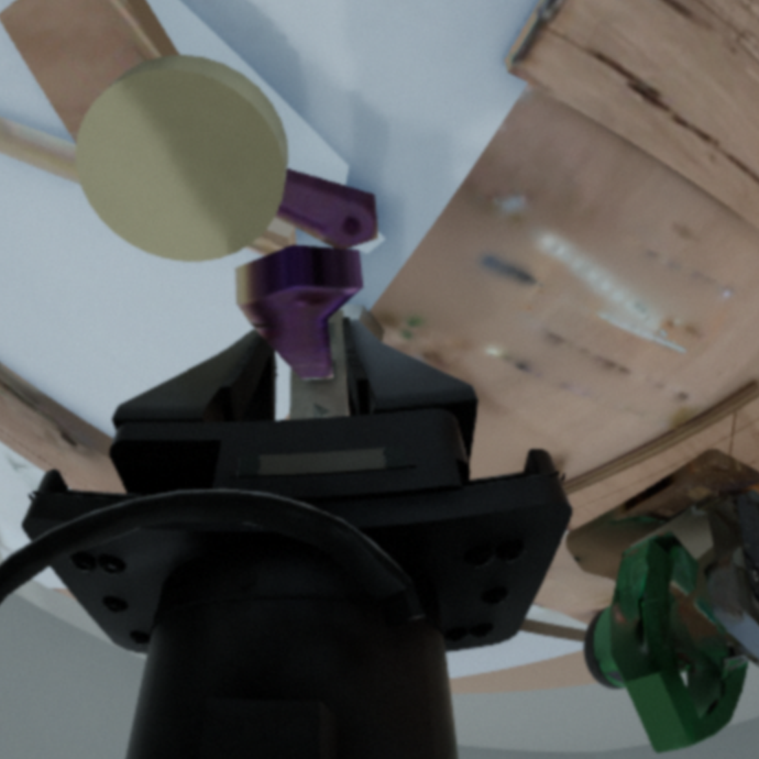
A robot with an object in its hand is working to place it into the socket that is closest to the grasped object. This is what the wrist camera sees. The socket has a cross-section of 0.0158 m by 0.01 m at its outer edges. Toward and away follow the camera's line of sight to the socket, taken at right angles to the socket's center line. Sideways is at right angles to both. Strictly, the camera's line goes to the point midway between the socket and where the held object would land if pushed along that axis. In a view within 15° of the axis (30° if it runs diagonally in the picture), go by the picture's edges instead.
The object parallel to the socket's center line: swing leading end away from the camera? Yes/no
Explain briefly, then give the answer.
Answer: If it were straight, the object would be seen about 23° from end-on
It's seen about 11° from end-on
Its tail end leans 23 - 11 = 12° towards the camera, so its leading end points away from the camera
=> no
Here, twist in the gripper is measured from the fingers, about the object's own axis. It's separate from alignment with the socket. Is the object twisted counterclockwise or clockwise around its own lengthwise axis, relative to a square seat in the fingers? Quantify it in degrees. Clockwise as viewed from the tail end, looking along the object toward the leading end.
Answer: counterclockwise, 1 deg
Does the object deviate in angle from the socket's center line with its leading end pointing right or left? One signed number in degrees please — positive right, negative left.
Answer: 0
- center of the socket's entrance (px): (318, 371)
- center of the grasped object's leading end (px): (317, 369)
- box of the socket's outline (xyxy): [301, 359, 336, 382]
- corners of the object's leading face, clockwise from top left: (301, 360), (331, 358), (333, 378), (302, 380)
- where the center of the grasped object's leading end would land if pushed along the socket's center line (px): (319, 374)
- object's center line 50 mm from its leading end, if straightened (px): (295, 320)
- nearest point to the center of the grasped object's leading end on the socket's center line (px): (316, 366)
